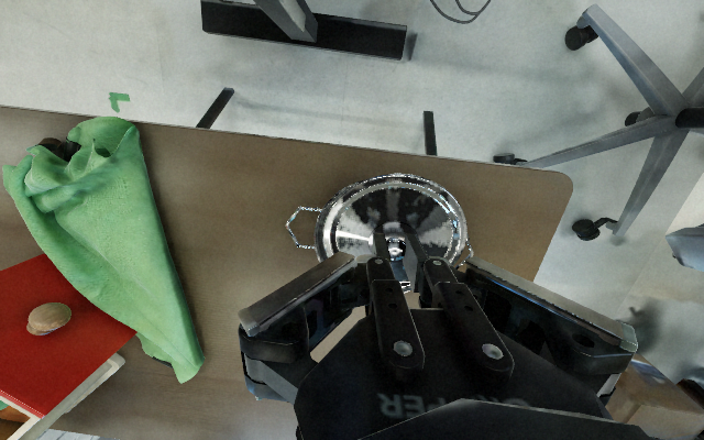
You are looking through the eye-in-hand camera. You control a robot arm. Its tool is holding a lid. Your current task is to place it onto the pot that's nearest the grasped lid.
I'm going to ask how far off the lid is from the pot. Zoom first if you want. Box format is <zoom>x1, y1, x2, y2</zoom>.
<zoom>220, 80, 560, 420</zoom>
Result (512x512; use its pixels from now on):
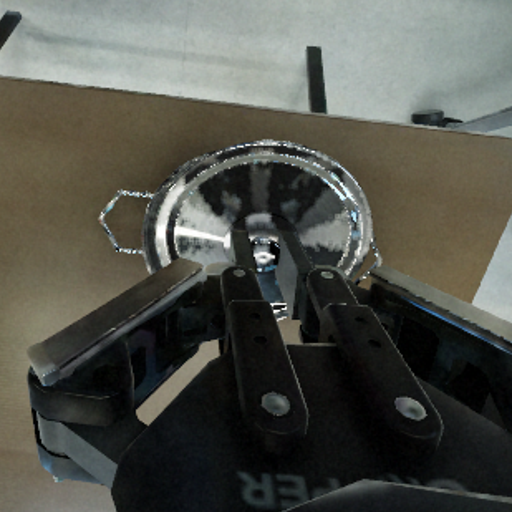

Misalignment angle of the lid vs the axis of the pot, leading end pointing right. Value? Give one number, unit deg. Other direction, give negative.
1

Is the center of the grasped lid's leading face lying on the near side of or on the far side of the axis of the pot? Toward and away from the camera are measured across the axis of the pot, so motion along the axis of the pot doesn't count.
Near side

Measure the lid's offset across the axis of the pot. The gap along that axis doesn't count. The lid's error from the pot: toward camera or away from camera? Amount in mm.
Toward camera, 6.6 mm.

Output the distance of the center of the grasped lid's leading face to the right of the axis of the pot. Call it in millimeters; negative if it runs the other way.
10.4

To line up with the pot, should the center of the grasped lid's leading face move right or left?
Left

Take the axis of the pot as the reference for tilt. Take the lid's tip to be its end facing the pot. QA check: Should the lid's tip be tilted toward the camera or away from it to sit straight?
The tip should be tilted 9° away from the camera.

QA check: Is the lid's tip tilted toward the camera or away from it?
The tip is tilted 9° toward the camera.
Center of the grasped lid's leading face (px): (260, 240)
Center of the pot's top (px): (239, 245)
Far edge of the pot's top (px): (250, 327)
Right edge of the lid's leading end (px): (371, 229)
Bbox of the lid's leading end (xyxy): [155, 139, 371, 316]
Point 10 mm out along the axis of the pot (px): (240, 255)
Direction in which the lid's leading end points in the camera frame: [0.07, -0.51, 0.86]
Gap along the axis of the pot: 10.0 mm
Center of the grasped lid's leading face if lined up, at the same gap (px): (240, 255)
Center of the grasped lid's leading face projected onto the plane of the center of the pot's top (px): (258, 231)
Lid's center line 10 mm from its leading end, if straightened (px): (262, 250)
